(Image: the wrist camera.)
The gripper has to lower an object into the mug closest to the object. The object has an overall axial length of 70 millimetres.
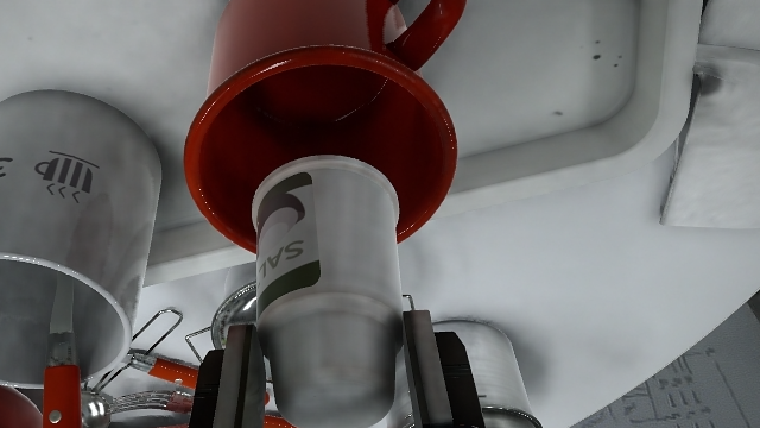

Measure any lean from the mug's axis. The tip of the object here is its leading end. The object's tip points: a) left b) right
b
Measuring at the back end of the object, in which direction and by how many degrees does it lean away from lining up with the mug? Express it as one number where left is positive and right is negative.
+1.6°
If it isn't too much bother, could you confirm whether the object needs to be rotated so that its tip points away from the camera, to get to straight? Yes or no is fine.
Yes
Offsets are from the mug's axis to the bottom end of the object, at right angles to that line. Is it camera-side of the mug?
Yes.
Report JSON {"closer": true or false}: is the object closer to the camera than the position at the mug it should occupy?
{"closer": true}
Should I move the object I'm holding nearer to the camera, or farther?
I should move it farther.
